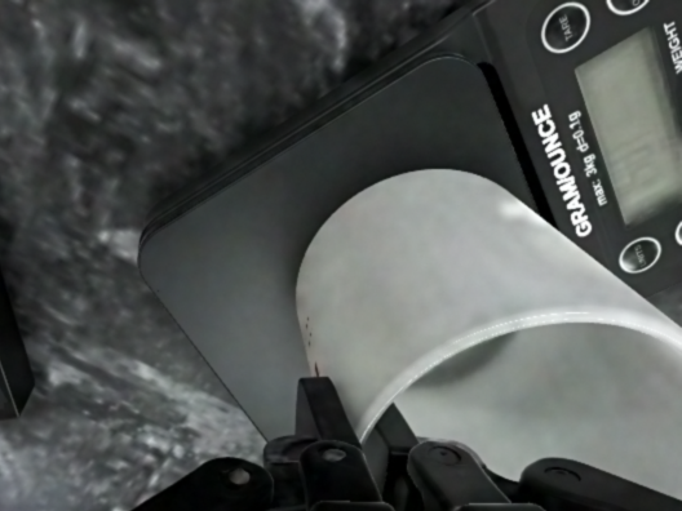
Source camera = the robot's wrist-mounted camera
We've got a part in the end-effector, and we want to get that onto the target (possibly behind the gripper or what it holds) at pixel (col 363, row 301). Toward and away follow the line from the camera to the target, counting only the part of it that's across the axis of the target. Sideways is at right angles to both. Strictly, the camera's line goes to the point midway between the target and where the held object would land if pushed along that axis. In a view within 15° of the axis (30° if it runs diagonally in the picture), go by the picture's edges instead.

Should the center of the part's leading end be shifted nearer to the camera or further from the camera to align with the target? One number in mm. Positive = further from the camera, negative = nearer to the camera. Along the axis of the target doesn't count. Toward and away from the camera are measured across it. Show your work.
Leading end at (414, 285), target at (363, 301)
Gap along the axis ≈ 14.6 mm
Pushed straight on, it lands at (404, 267)
Its miss has a component of 13.9 px nearer to the camera
Scale that way ≈ 2.41 px/mm
Offset = 13.9 / 2.41 = 5.8 mm
=> 5.8
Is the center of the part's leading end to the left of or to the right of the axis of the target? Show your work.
Leading end at (414, 285), target at (363, 301)
Gap along the axis ≈ 14.6 mm
Pushed straight on, it lands at (404, 267)
Its miss has a component of 50.7 px to the right
Scale that way ≈ 2.92 px/mm
Offset = 50.7 / 2.92 = 17.4 mm
=> Right
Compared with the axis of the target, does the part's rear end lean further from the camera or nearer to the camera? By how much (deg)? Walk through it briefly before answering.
If it were straight, the part would be seen about 31° from end-on
It's seen about 30° from end-on
Its rear end leans 31 - 30 = 1° nearer to the camera, so its leading end points further from the camera
=> 1° nearer
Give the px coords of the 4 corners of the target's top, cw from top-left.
(119, 252), (468, 32), (594, 347), (293, 480)
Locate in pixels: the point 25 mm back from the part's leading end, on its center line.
(435, 321)
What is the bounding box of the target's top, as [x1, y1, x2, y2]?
[119, 32, 594, 480]
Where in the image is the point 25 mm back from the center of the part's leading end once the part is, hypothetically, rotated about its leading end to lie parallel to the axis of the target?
(434, 322)
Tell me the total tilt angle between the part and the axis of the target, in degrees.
2
